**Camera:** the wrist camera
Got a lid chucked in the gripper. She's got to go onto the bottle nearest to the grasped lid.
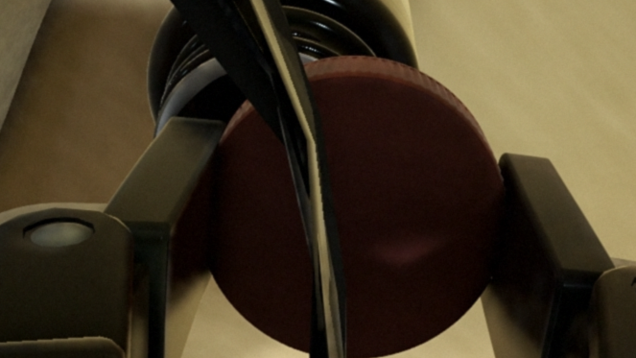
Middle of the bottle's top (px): [271, 160]
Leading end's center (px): [354, 197]
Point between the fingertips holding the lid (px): [354, 200]
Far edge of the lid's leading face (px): [337, 323]
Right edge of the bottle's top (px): [389, 174]
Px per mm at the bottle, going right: 6.8
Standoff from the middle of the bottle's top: 6.5 mm
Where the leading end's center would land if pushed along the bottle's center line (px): [355, 174]
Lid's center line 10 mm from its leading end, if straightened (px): [353, 236]
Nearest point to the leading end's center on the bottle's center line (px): [267, 183]
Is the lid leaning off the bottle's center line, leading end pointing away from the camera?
Yes
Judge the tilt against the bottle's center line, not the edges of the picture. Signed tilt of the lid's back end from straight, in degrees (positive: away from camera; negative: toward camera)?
-10.6°
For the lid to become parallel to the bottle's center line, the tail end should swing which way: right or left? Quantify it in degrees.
1.0° right
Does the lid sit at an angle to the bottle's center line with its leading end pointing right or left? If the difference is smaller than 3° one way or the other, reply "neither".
neither
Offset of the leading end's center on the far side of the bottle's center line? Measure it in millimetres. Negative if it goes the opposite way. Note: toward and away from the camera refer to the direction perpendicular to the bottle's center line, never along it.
0.7
